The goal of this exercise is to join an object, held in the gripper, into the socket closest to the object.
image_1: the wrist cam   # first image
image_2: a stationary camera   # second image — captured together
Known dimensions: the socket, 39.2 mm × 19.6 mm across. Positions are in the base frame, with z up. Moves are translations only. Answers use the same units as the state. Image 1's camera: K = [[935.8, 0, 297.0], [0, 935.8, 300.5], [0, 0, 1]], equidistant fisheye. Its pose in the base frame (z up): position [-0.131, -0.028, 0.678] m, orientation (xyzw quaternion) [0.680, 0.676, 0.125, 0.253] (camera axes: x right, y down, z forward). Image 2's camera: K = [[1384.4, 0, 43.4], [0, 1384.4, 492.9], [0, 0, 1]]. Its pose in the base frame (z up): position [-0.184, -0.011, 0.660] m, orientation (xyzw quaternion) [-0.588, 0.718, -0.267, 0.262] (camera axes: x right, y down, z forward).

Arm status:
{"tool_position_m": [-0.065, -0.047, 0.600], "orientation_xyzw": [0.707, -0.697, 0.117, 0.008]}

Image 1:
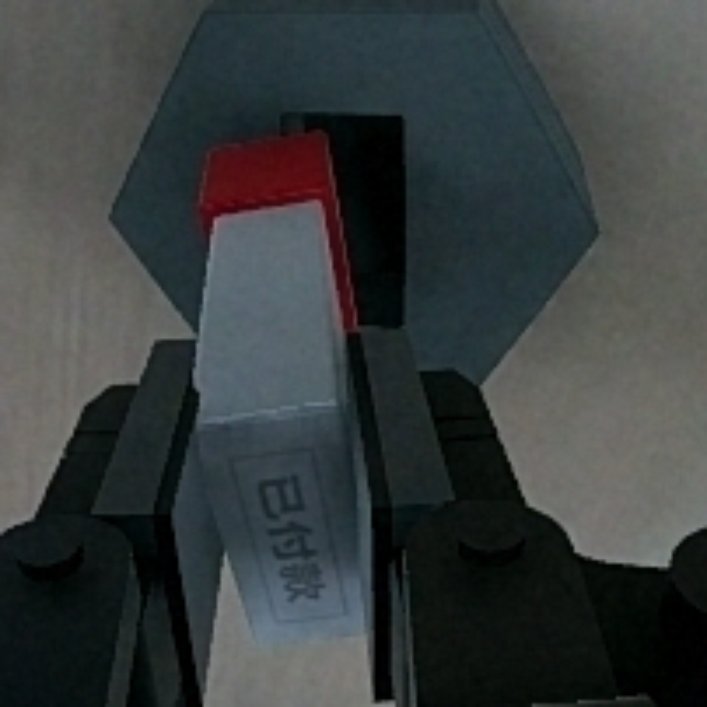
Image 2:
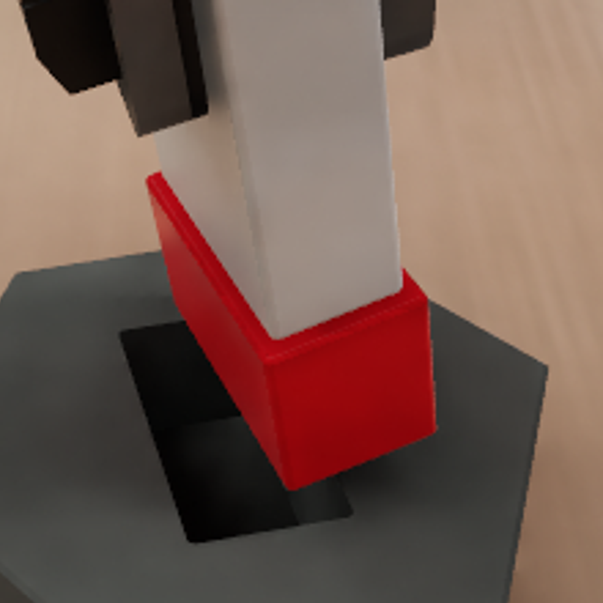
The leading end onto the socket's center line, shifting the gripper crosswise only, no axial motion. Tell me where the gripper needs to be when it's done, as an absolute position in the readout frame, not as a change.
[-0.066, -0.038, 0.600]

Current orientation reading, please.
[0.707, -0.697, 0.117, 0.008]

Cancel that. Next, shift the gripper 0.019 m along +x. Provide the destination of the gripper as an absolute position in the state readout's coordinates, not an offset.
[-0.046, -0.047, 0.600]
